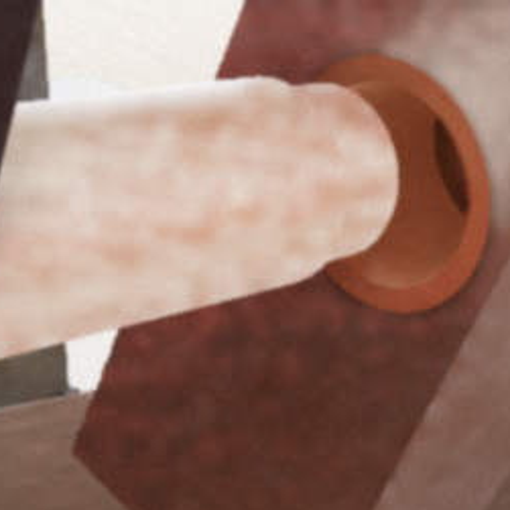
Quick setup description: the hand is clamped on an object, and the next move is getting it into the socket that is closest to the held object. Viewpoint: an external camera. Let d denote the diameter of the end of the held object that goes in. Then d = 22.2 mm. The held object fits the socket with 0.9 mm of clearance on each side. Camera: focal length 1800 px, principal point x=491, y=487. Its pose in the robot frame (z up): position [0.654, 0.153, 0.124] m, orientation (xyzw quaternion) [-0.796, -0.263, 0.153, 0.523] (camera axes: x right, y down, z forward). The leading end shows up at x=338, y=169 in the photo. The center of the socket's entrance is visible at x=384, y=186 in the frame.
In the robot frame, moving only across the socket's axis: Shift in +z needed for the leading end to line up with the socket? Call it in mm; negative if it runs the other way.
-3.5
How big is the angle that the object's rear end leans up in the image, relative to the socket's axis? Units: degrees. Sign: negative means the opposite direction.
4
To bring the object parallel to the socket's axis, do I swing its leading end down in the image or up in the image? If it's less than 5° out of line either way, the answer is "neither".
neither
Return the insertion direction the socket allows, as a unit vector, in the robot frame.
[0.00, 1.00, 0.00]
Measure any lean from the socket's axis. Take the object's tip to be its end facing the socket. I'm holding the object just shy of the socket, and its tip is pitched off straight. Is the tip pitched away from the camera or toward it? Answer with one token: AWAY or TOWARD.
TOWARD
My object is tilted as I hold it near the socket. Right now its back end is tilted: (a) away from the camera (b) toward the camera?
a
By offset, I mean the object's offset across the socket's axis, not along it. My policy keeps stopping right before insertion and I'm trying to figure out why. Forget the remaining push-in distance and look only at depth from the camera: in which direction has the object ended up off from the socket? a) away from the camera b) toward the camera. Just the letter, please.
b
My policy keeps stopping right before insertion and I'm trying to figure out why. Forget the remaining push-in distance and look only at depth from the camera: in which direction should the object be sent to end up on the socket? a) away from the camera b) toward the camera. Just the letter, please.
a
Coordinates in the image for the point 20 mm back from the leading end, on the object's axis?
x=205, y=193
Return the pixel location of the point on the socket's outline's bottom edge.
x=414, y=286
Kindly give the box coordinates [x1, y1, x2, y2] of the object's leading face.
[277, 82, 402, 253]
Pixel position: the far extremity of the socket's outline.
x=311, y=207
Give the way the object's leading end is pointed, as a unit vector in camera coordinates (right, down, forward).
[0.62, -0.26, 0.74]
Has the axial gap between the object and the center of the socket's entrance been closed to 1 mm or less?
No
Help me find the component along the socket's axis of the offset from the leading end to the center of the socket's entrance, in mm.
8.2
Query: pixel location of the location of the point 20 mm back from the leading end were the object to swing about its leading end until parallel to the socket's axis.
x=214, y=204
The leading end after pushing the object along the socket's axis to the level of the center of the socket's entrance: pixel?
x=383, y=156
